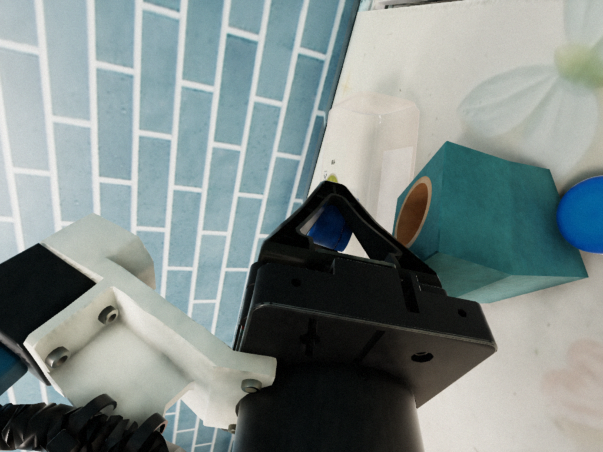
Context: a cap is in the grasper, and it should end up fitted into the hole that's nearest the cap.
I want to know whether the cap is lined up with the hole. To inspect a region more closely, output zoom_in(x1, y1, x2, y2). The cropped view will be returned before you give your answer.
zoom_in(270, 150, 430, 310)
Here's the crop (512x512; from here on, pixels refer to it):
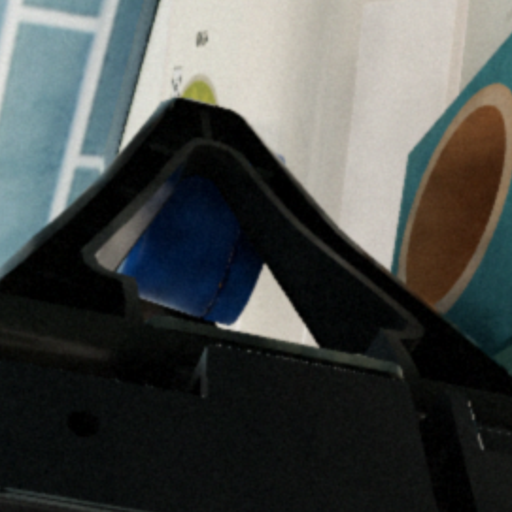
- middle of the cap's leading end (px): (254, 240)
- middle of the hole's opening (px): (452, 206)
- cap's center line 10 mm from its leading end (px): (198, 223)
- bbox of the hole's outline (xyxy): [405, 104, 505, 307]
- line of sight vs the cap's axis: 80°
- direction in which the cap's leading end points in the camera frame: [0.96, 0.29, 0.03]
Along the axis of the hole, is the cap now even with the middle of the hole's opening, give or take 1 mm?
no
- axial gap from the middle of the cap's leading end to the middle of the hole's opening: 23 mm
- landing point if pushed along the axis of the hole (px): (383, 280)
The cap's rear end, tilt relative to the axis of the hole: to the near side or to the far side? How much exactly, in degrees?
0°
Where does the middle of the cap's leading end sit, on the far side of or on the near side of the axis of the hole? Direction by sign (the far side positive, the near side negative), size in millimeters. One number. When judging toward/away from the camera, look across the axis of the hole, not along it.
21
